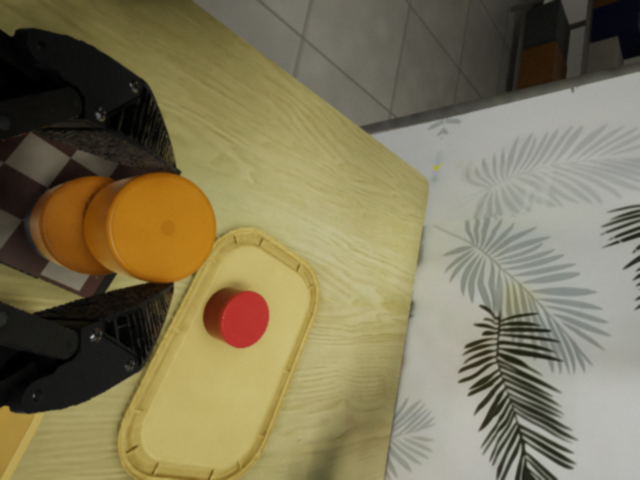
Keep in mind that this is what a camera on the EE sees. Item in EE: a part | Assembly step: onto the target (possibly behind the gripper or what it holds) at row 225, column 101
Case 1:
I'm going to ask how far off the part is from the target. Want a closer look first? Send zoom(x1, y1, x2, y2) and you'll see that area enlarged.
zoom(0, 50, 320, 370)
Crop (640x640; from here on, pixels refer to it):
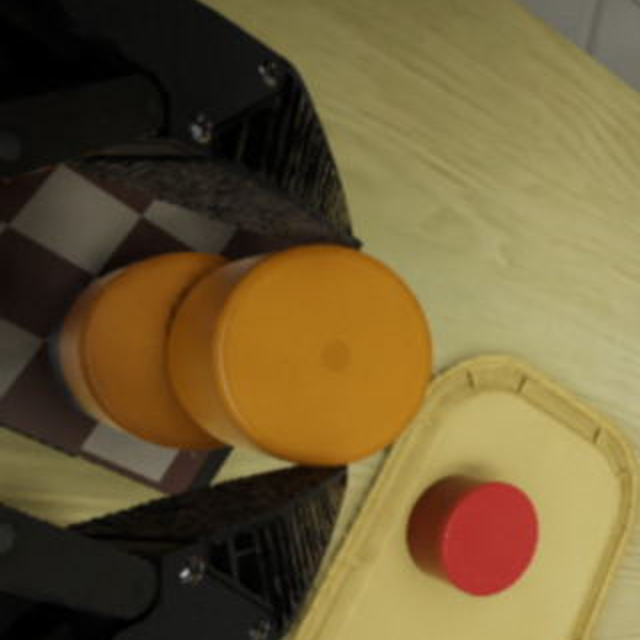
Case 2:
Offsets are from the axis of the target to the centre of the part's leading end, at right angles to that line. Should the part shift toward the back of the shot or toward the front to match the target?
Toward the front
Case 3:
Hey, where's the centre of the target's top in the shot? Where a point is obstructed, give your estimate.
(203, 351)
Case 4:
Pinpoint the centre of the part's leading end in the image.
(277, 355)
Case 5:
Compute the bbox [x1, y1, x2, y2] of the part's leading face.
[166, 257, 369, 452]
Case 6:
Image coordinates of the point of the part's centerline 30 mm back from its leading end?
(324, 356)
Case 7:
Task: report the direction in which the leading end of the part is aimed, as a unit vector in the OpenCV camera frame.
[-0.72, -0.03, 0.69]
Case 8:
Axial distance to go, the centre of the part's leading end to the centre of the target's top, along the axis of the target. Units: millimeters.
Can't tell exactly from nearly end-on: roughly 1 to 25 mm. A look from the side would settle it.
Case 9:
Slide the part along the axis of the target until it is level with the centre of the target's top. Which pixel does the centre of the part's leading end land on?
(264, 354)
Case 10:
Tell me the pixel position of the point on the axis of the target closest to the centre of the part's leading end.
(215, 352)
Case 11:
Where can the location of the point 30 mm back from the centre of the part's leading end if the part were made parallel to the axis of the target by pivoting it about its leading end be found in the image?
(321, 356)
